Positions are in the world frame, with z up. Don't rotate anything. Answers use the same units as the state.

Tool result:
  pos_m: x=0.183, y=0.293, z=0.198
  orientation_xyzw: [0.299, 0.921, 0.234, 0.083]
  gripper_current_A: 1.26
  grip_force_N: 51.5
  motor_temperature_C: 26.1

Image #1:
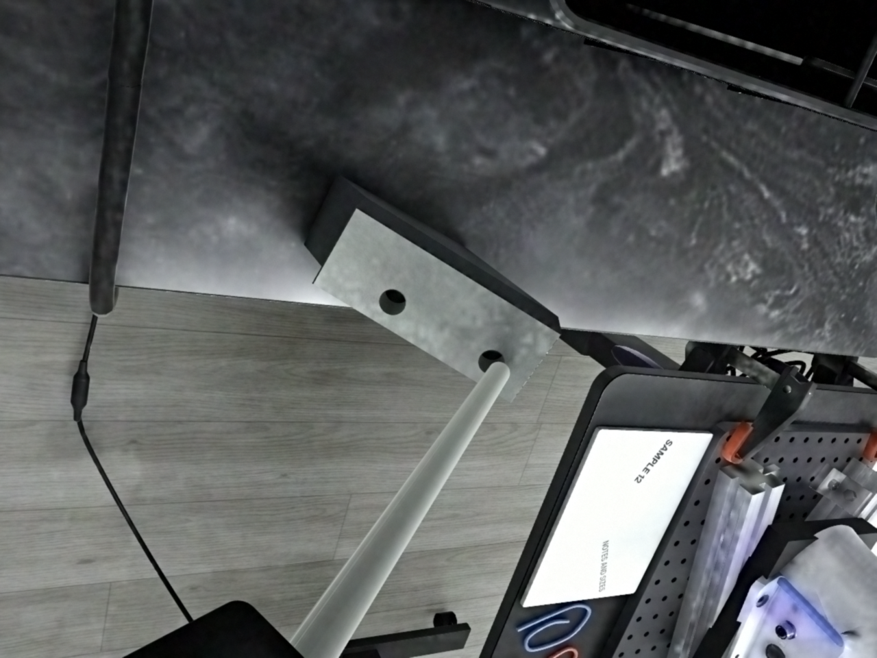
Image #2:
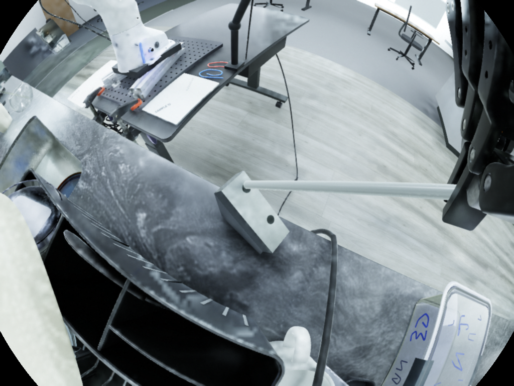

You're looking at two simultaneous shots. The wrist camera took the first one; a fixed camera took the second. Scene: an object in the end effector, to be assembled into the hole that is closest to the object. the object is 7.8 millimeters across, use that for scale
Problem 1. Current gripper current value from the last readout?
1.26 A

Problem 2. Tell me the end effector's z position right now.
0.198
